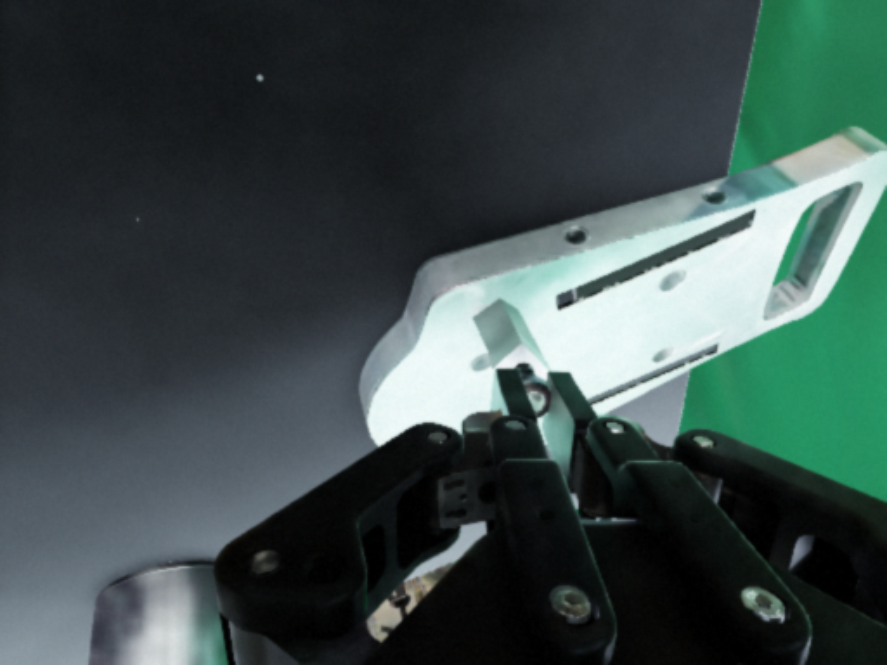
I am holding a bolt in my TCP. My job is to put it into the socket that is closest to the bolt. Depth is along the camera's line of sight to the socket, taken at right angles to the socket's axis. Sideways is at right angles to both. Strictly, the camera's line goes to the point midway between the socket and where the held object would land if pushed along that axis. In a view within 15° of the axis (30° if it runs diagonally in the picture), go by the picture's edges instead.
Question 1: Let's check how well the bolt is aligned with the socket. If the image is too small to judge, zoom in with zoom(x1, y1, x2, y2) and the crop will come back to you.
zoom(410, 270, 590, 450)
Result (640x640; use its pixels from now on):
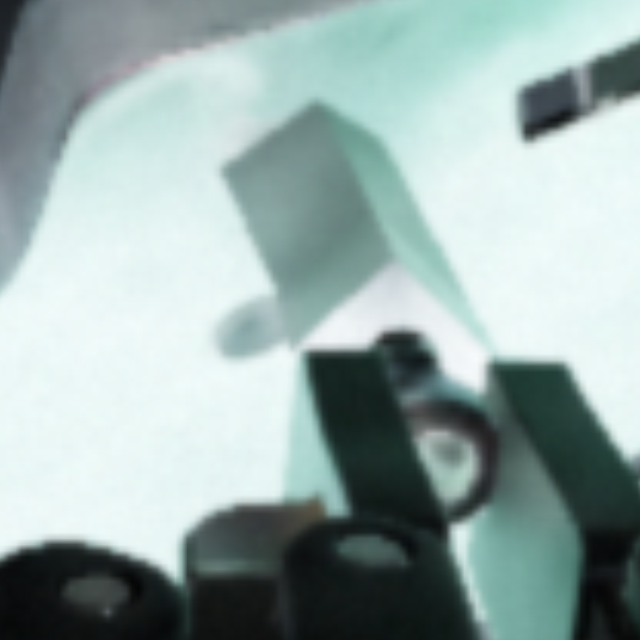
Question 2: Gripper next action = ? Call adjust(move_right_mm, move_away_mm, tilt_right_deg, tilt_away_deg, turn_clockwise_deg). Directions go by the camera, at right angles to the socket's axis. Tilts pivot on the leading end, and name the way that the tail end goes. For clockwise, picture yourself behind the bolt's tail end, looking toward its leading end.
adjust(0.3, 4.7, 0, 1, 0)
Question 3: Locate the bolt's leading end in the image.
(403, 375)
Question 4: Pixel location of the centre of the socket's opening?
(402, 365)
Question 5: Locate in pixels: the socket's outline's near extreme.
(389, 330)
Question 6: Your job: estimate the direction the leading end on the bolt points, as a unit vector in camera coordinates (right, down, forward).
[0.02, -0.25, 0.97]
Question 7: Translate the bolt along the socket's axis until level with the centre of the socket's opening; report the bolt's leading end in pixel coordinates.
(384, 327)
